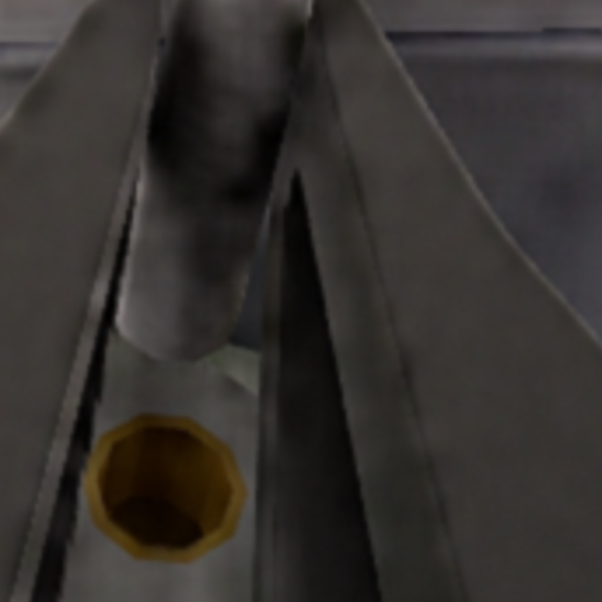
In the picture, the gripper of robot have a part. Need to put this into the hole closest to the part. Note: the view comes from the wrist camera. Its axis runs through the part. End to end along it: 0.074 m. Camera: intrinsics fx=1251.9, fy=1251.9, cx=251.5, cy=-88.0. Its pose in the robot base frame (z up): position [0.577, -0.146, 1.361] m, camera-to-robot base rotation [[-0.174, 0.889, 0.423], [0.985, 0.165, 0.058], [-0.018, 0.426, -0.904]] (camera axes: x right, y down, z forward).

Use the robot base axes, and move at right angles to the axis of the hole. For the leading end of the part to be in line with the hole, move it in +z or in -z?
+z
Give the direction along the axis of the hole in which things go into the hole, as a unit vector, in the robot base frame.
[0.98, 0.00, -0.21]
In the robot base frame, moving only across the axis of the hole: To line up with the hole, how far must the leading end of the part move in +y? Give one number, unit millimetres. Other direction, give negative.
2
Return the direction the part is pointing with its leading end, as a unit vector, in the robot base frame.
[0.98, 0.01, -0.20]
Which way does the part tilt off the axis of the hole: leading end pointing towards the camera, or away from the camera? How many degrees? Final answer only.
0°
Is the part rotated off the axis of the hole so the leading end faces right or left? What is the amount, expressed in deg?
0°
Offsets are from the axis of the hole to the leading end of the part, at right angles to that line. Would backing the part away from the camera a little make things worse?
Yes
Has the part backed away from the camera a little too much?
Yes
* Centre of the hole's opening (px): [164, 485]
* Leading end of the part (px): [173, 313]
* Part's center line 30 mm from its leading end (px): [221, 80]
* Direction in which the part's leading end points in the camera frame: [-0.16, 0.79, 0.60]
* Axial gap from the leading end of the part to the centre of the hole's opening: 15 mm
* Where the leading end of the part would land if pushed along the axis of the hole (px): [153, 405]
